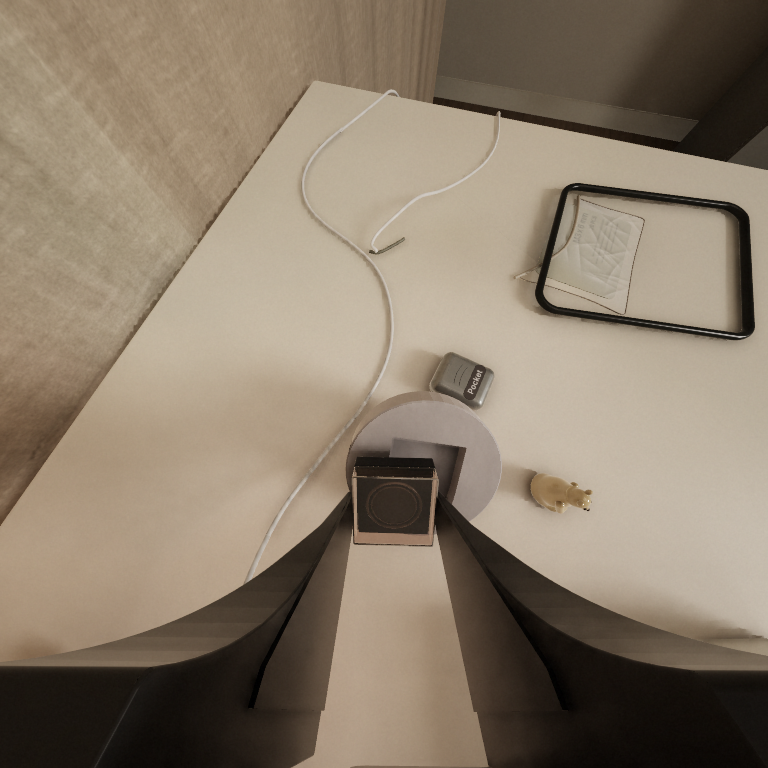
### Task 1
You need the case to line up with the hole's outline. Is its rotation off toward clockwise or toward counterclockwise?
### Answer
It's off toward counterclockwise.

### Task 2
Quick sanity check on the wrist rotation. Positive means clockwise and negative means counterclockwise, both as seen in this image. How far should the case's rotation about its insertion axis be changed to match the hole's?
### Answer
8°

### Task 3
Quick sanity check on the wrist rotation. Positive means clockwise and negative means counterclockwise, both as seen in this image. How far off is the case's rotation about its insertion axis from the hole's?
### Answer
-8°

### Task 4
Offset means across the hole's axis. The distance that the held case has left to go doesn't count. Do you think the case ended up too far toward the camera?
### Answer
No

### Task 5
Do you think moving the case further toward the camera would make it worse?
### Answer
No

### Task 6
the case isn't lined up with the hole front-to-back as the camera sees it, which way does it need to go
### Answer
forward, toward the camera

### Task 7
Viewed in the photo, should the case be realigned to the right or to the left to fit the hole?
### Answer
Right

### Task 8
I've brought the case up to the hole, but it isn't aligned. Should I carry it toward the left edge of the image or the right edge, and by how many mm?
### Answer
The right edge, 18.0 mm
